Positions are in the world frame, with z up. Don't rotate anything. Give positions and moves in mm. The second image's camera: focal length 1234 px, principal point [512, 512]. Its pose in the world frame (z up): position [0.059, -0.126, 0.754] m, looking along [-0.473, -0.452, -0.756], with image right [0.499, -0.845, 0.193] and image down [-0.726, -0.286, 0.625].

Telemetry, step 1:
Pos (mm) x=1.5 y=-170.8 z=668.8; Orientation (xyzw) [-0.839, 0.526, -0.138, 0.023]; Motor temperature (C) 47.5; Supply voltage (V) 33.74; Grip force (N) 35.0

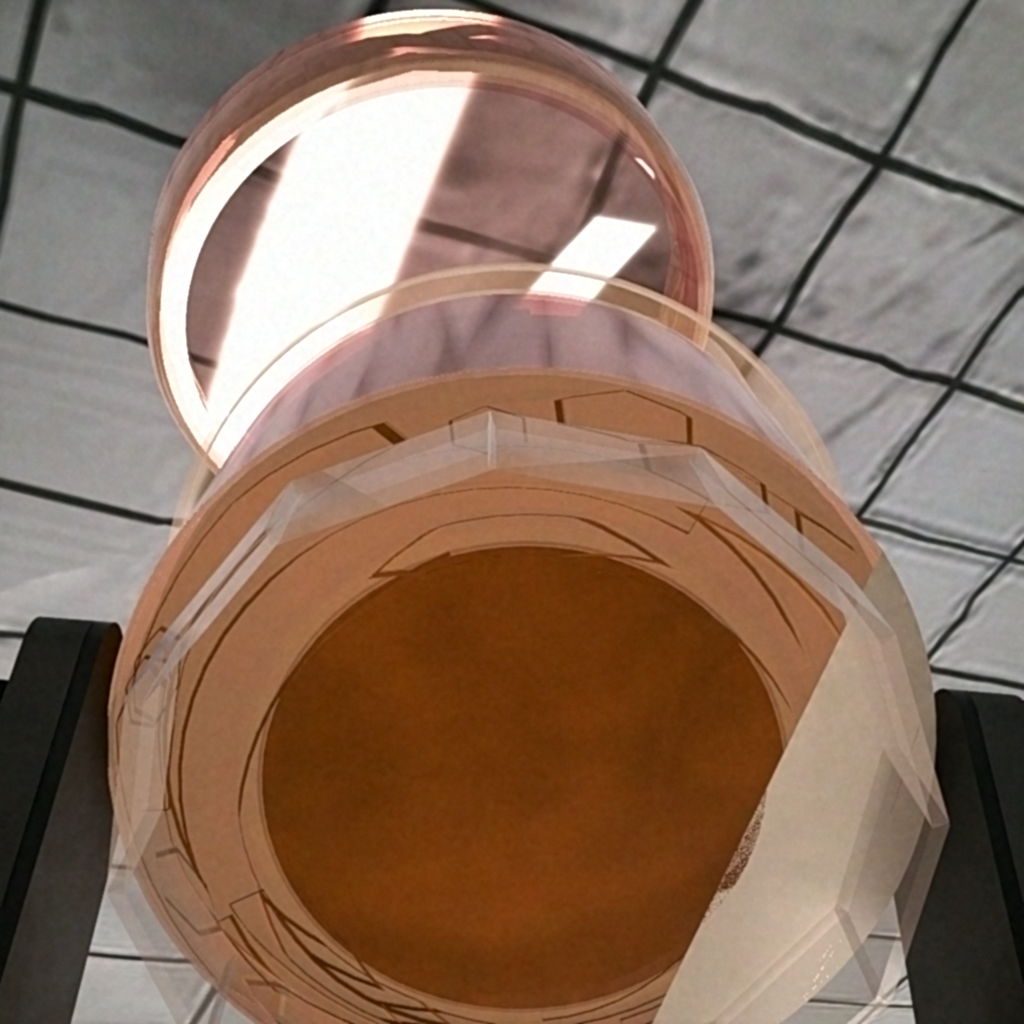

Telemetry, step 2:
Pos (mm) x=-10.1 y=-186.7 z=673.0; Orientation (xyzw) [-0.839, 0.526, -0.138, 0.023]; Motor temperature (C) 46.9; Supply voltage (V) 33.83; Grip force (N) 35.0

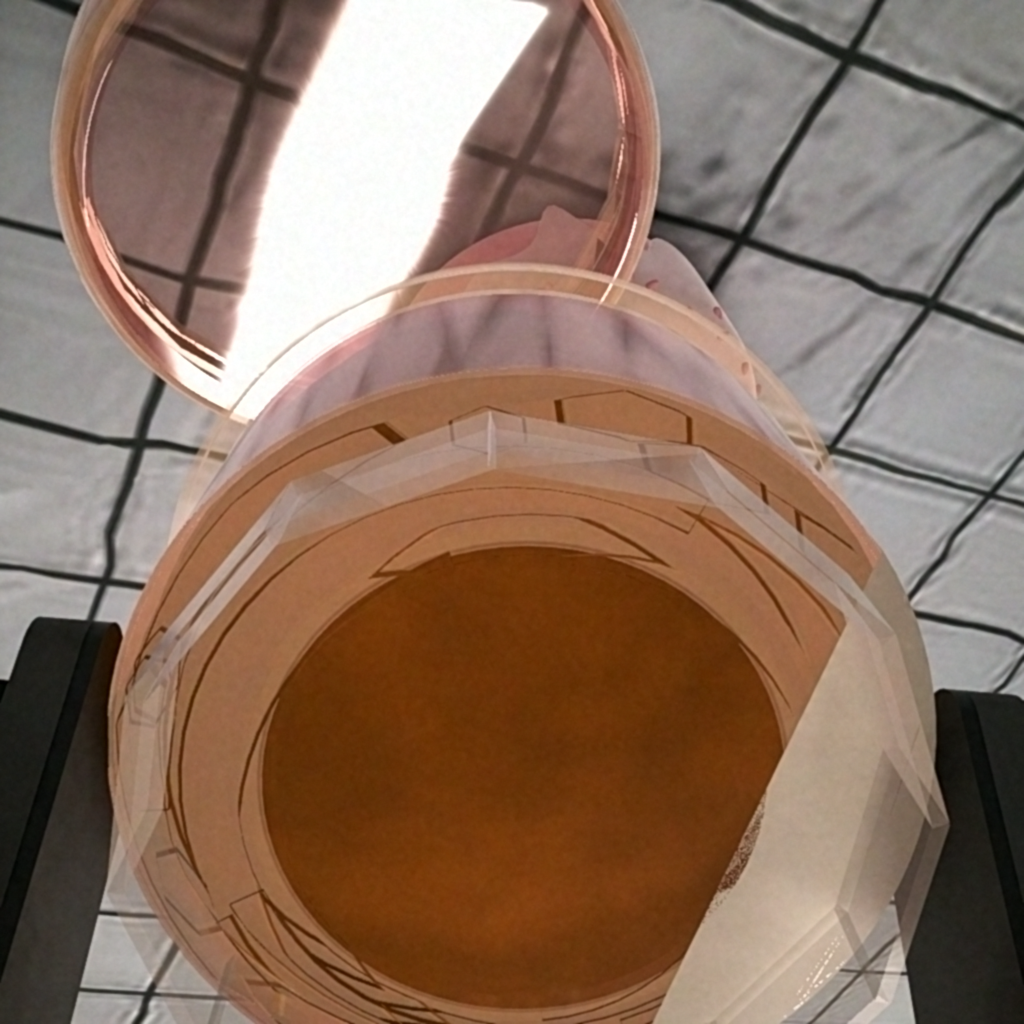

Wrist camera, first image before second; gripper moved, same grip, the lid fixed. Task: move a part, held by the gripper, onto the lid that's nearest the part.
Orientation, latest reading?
[-0.839, 0.526, -0.138, 0.023]
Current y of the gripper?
-186.7
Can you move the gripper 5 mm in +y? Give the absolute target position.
x=-10.1 y=-181.7 z=673.0
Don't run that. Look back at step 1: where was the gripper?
x=1.5 y=-170.8 z=668.8
